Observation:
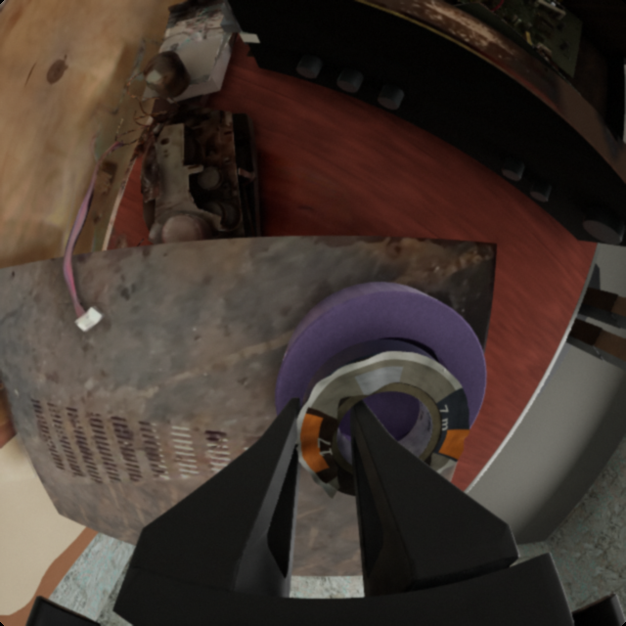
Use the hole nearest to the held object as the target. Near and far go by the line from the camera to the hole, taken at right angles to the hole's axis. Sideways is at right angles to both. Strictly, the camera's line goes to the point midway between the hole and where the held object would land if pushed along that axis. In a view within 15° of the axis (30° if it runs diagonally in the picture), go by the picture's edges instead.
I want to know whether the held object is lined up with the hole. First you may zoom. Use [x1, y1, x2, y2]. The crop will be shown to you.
[240, 280, 540, 580]
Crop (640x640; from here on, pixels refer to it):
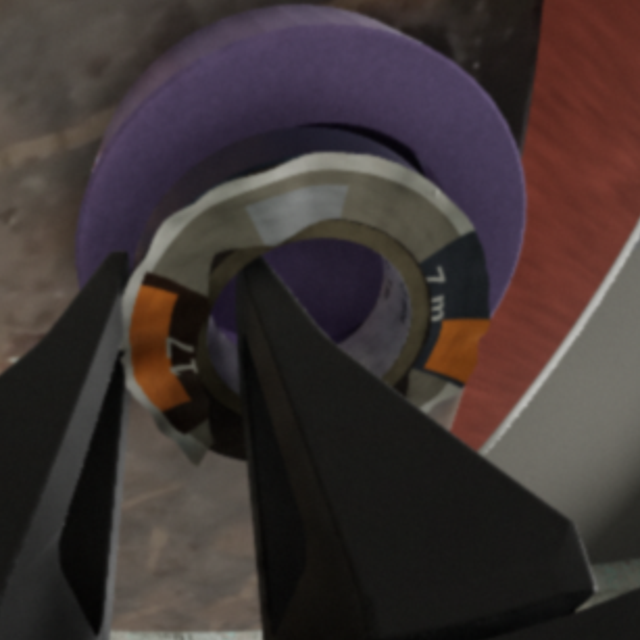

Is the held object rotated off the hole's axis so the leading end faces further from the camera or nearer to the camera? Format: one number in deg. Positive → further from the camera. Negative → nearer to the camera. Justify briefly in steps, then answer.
If it were straight, the held object would be seen about 33° from end-on
It's seen about 29° from end-on
Its back end leans 33 - 29 = 4° nearer to the camera, so its leading end points further from the camera
Answer: 4

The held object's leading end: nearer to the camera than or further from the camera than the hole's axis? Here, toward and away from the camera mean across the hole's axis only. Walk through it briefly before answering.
Leading end at [295, 283], hole at [315, 263]
Gap along the axis ≈ 15.6 mm
Pushed straight in, it lands at [283, 245]
Its miss has a component of 27.9 px nearer to the camera
Scale that way ≈ 4.0 px/mm
Offset = 27.9 / 4.0 = 7.0 mm
Answer: nearer
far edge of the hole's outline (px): [349, 365]
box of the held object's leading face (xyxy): [132, 126, 448, 410]
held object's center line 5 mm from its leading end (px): [299, 296]
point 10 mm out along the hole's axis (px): [324, 287]
